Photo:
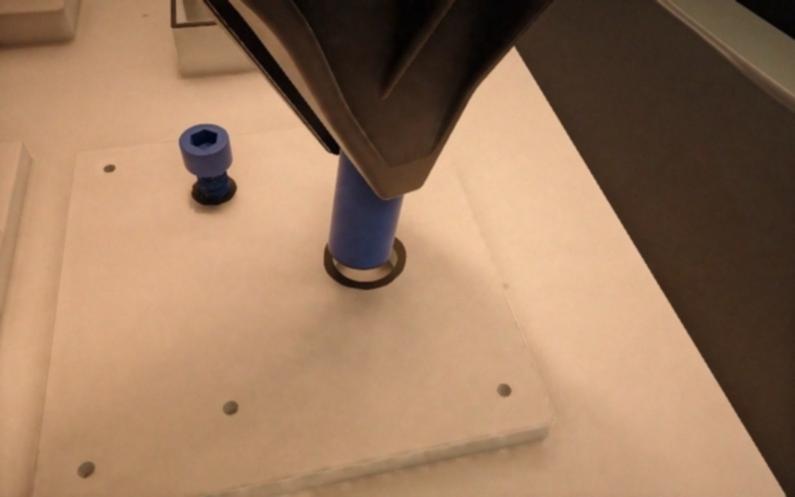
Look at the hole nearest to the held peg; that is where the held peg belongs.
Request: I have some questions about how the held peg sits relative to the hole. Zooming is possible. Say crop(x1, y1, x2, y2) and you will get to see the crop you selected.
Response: crop(260, 160, 430, 330)
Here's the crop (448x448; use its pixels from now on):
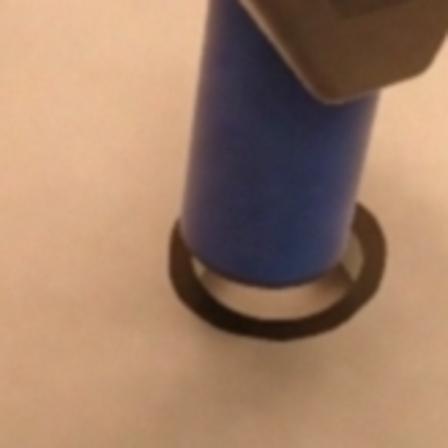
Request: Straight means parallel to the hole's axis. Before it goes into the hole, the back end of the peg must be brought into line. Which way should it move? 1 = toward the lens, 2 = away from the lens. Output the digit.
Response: 1
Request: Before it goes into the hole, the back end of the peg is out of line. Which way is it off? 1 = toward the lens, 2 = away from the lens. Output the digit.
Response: 2
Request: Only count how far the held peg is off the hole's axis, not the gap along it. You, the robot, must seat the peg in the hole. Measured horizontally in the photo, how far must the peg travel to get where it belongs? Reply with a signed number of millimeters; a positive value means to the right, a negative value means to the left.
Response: +1 mm
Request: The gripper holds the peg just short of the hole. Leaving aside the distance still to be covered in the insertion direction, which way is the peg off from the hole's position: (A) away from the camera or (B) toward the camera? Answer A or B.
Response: B
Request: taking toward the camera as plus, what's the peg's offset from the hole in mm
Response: +3 mm
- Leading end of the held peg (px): (263, 232)
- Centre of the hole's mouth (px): (277, 251)
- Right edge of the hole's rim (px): (363, 253)
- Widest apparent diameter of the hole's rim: 170 px
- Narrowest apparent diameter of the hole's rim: 131 px
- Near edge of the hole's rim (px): (276, 320)
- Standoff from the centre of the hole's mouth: 7 mm
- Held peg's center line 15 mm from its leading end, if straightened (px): (264, 124)
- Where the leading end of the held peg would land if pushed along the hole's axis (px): (262, 276)
